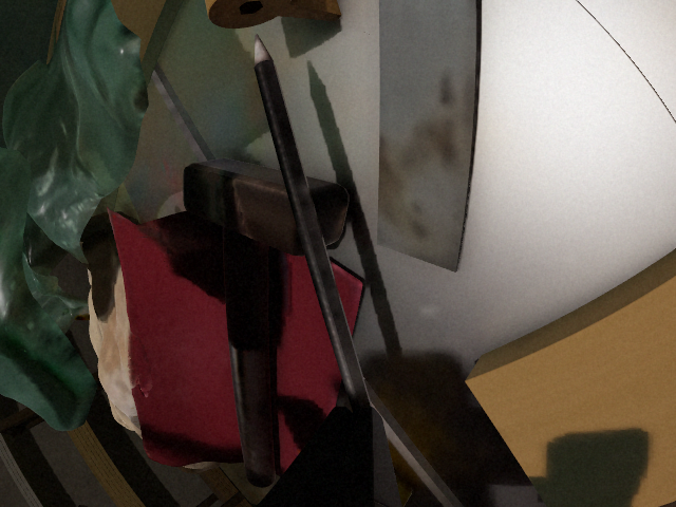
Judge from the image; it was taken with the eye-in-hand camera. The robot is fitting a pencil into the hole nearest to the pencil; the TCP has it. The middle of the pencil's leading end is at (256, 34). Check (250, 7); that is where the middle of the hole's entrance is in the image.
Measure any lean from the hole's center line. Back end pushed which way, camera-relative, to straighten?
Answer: Away from the camera.

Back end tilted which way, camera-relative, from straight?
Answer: Toward the camera.
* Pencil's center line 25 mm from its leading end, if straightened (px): (272, 100)
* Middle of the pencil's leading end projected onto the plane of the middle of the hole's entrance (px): (253, 21)
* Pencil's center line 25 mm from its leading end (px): (273, 98)

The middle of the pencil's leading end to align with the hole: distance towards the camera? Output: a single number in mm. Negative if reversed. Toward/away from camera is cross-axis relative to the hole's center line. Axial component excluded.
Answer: 9

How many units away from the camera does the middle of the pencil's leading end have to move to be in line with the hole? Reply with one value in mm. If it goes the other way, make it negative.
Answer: -9
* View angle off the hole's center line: 58°
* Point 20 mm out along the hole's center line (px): (262, 59)

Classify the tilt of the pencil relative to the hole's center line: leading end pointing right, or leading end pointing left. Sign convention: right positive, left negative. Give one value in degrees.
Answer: -1

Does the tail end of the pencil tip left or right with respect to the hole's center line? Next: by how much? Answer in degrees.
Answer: 1° right
